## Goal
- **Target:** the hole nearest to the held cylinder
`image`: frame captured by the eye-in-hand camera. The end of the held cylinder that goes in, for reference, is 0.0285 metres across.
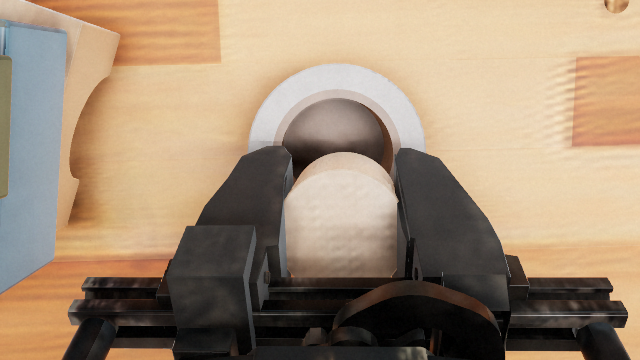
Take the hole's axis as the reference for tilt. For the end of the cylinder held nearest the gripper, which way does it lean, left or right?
left
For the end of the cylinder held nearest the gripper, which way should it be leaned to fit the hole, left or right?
right
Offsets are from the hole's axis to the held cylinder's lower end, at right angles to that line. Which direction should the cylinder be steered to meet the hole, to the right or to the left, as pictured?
It should be steered to the left.
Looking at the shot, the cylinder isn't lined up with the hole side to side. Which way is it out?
Right
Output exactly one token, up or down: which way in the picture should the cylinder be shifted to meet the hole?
up
